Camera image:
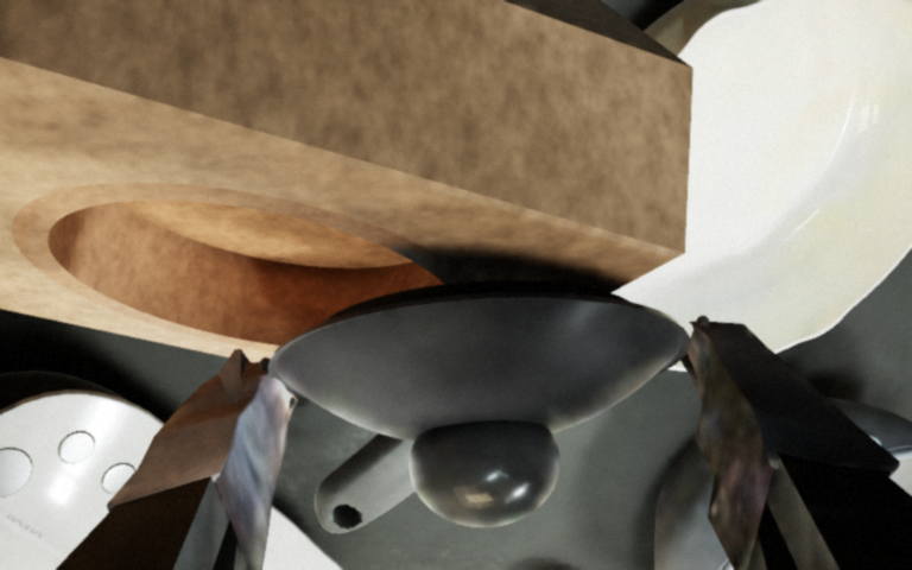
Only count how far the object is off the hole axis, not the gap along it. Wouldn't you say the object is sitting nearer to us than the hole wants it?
Yes
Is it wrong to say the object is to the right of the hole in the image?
No
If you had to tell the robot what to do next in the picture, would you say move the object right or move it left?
I'd say move it left.
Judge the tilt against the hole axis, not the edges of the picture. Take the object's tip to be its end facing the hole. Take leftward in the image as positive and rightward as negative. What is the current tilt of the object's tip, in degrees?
10°
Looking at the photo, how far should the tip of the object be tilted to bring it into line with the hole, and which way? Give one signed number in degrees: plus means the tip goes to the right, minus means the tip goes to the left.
10°
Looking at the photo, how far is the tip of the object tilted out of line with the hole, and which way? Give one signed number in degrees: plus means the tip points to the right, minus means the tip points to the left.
-10°
